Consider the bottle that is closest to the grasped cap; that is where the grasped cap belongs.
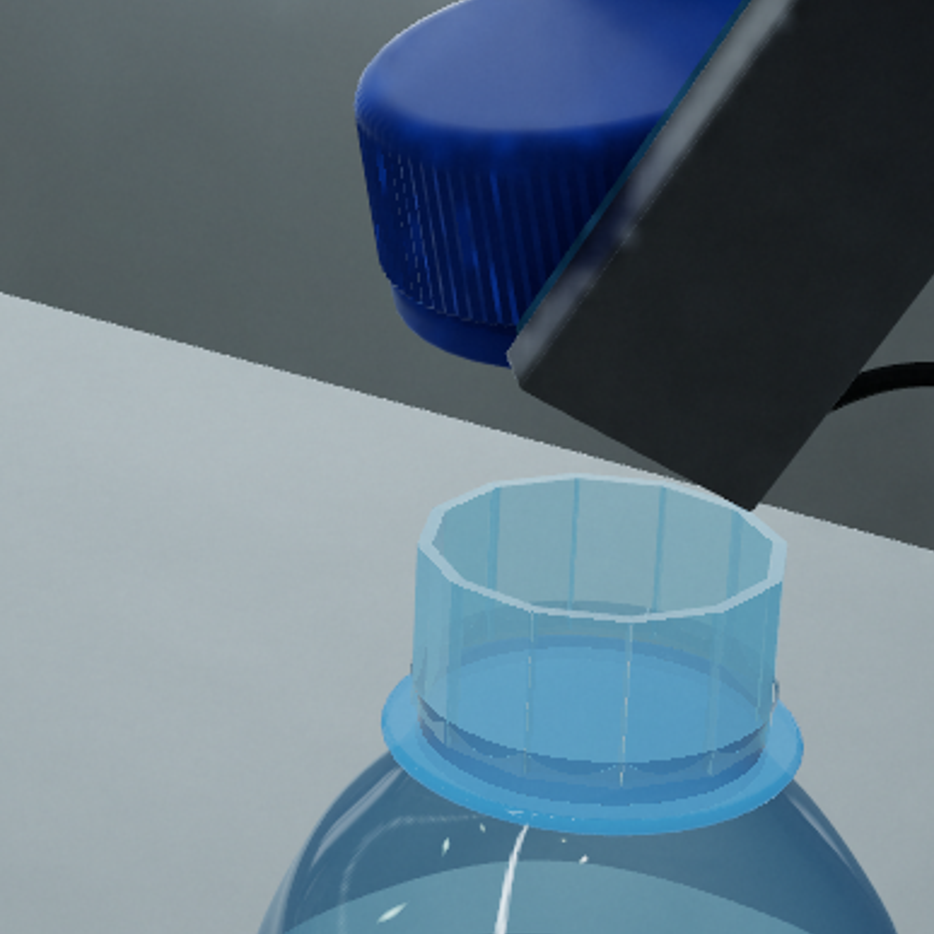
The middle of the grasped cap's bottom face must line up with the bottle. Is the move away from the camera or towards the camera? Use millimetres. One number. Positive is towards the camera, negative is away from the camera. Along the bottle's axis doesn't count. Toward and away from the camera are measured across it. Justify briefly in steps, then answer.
Lower end at (628, 264), bottle at (602, 543)
Gap along the axis ≈ 36.4 mm
Pushed straight on, it lands at (604, 648)
Its miss has a component of 104.8 px towards the camera
Scale that way ≈ 4.42 px/mm
Offset = 104.8 / 4.42 = 23.7 mm
Answer: -23.7
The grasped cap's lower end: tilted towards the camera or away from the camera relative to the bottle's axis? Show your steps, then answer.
If it were straight, the grasped cap would be seen about 72° from end-on
It's seen about 65° from end-on
Its rear end leans 72 - 65 = 7° towards the camera, so its lower end points away from the camera
Answer: away
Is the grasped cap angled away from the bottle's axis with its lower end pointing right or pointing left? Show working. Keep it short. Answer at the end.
Lower end at (628, 264)
20 mm back along its center line: (595, 47)
If it were straight, that would be at (642, 35)
The difference has a component of 46.5 px left
At about 12.17 px/mm, that's 46.5 / 12.17 = 3.8 mm
Its rear end leans asin(3.8 / 20) = 11° that way, so its lower end points right
Answer: right
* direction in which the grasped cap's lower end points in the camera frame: [0.20, 0.88, 0.44]
